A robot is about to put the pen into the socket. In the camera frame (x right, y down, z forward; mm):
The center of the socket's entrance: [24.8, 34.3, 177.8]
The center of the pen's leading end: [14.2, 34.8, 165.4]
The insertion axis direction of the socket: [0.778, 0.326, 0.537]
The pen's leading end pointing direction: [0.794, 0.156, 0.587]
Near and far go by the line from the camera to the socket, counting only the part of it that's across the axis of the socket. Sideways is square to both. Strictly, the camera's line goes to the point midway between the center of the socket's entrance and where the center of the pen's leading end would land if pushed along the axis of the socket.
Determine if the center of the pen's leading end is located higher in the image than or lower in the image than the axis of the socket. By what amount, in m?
lower, 0.0055 m
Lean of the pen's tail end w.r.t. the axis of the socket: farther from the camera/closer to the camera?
closer
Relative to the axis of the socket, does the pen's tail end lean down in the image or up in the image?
down
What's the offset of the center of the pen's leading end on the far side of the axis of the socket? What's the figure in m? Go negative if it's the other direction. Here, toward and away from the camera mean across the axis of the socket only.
-0.0043
